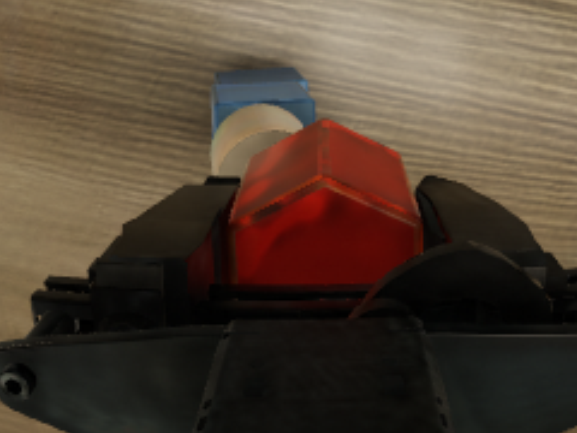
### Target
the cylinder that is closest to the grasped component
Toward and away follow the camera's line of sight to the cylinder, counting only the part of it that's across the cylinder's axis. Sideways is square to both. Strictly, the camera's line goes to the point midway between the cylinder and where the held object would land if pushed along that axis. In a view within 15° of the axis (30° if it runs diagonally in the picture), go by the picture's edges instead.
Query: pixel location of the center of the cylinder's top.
(273, 185)
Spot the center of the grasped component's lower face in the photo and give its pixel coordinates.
(324, 194)
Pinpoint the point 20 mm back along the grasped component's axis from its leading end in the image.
(324, 229)
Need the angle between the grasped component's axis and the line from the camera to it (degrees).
22
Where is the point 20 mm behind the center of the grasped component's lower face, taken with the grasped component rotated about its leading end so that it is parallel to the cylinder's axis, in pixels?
(342, 224)
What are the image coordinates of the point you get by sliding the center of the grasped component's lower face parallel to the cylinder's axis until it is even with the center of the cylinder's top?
(321, 188)
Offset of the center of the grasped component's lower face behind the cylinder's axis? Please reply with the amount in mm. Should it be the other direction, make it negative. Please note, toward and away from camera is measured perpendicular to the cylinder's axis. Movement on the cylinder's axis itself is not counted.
6.4
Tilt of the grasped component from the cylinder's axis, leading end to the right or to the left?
Right
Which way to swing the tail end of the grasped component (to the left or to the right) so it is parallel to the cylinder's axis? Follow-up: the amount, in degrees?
11° right
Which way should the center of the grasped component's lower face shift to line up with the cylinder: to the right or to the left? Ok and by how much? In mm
10.2 mm left
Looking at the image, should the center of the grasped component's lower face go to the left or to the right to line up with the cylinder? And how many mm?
10.2 mm left
